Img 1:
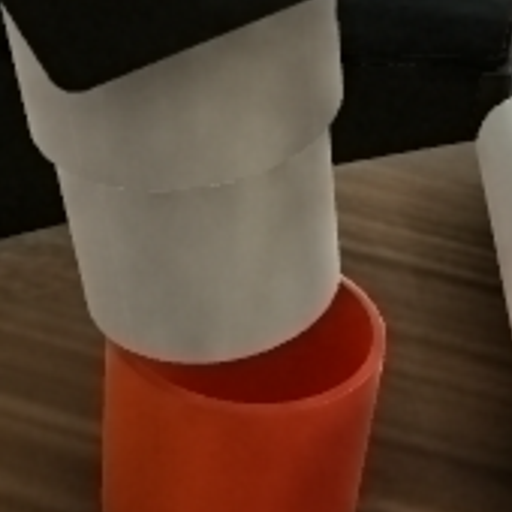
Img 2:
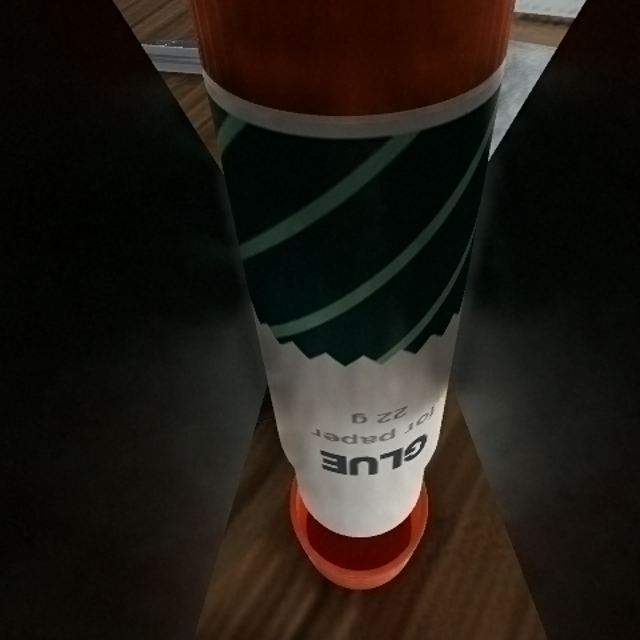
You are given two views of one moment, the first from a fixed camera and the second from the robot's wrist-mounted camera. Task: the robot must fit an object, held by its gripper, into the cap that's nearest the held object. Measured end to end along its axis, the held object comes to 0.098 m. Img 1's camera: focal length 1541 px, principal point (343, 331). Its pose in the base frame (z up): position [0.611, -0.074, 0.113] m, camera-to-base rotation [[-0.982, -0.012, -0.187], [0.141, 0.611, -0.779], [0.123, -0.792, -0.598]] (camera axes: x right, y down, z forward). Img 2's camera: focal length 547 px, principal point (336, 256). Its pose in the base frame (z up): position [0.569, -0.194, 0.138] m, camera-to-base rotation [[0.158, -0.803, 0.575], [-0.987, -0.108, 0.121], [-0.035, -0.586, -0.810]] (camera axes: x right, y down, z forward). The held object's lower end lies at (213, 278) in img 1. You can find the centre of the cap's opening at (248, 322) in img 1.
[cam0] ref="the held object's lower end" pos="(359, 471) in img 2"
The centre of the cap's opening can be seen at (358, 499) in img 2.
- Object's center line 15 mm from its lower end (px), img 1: (192, 142)
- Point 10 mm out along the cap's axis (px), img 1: (257, 235)
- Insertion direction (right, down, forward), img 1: [-0.12, 0.79, 0.60]
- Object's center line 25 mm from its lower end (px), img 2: (358, 398)
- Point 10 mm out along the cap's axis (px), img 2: (358, 486)
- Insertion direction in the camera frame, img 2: [0.04, 0.59, 0.81]
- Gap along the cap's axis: 5.3 mm
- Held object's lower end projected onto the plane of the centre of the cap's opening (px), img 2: (359, 478)
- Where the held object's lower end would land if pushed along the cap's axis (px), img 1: (209, 323)
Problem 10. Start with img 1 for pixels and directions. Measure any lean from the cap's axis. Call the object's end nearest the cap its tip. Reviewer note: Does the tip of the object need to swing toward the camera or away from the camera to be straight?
The tip needs to swing 3.5° toward the camera.
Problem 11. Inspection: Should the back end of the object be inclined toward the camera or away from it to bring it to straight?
The back end should be inclined 3.5° away from the camera.
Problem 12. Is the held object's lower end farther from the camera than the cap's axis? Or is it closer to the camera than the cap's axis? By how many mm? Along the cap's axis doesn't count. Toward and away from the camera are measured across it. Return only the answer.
0.9 mm closer
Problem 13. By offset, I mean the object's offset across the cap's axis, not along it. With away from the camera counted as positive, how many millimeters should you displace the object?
0.9 mm
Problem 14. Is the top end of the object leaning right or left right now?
Left
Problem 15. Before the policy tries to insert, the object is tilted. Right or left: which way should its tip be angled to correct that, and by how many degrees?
Left, 10.7 degrees
